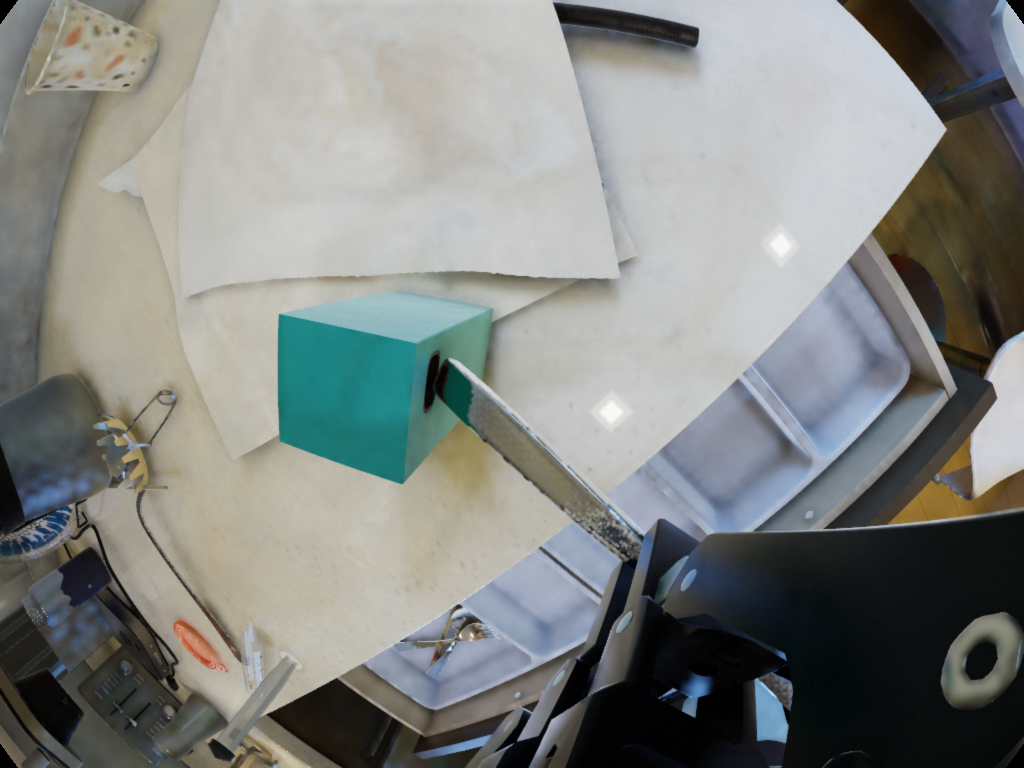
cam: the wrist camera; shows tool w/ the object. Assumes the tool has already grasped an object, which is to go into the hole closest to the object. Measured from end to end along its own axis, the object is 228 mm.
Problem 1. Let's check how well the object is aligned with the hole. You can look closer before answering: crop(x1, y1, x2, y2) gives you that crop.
crop(400, 300, 580, 480)
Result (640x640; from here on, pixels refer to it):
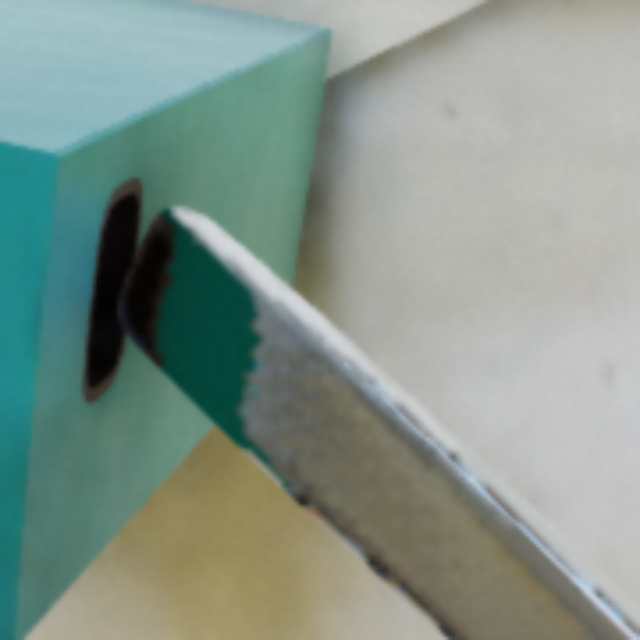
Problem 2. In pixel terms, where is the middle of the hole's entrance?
(112, 291)
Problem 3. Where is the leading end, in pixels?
(144, 255)
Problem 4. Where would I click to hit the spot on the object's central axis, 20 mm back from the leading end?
(274, 377)
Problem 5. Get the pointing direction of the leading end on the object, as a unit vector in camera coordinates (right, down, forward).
[-0.67, -0.56, 0.48]
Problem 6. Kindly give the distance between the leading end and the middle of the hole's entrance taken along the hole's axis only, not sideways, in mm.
2.0
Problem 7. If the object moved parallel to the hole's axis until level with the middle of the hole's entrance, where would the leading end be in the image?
(125, 251)
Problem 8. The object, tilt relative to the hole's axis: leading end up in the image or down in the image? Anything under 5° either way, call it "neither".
Up
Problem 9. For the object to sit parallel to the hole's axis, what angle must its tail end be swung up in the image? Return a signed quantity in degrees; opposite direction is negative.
+24
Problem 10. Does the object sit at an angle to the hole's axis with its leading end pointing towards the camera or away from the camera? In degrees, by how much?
22° away
